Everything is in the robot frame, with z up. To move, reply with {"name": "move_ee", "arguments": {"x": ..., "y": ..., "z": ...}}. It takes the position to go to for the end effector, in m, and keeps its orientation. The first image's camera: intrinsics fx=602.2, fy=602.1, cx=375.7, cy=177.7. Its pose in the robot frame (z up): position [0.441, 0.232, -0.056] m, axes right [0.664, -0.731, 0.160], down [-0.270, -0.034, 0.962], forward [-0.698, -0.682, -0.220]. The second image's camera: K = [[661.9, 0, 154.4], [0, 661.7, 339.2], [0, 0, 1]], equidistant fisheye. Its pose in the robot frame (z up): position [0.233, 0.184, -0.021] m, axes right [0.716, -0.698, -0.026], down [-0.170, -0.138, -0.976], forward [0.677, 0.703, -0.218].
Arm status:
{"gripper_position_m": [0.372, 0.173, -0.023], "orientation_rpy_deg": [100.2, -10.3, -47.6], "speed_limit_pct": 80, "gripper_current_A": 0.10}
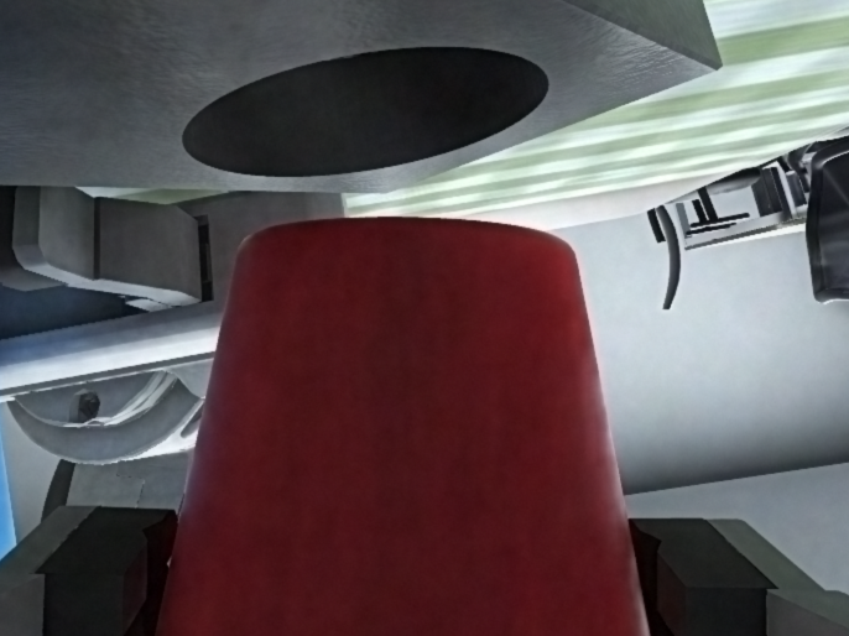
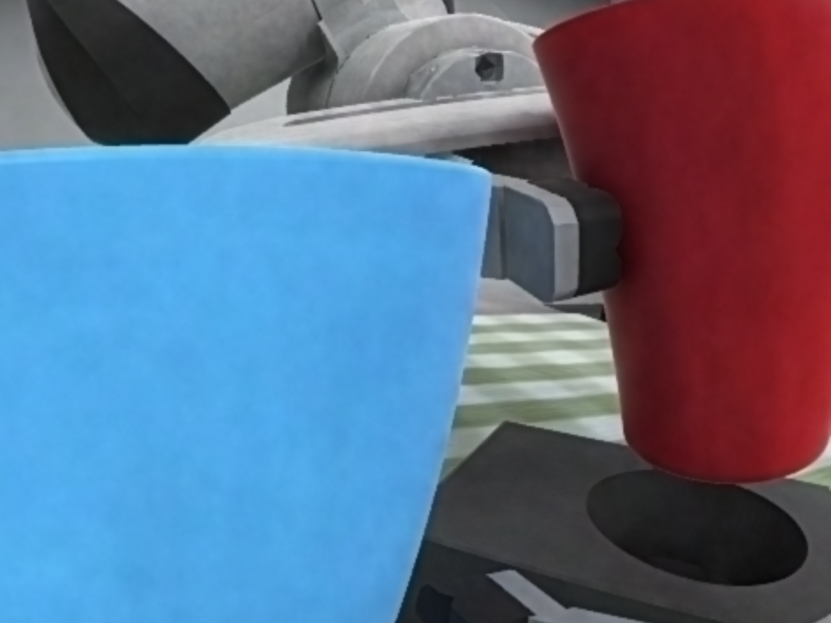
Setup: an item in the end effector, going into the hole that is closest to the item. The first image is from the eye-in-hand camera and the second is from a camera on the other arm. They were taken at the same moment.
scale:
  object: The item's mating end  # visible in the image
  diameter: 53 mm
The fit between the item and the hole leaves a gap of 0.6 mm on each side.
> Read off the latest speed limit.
80%
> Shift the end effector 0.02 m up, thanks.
{"name": "move_ee", "arguments": {"x": 0.372, "y": 0.173, "z": -0.003}}
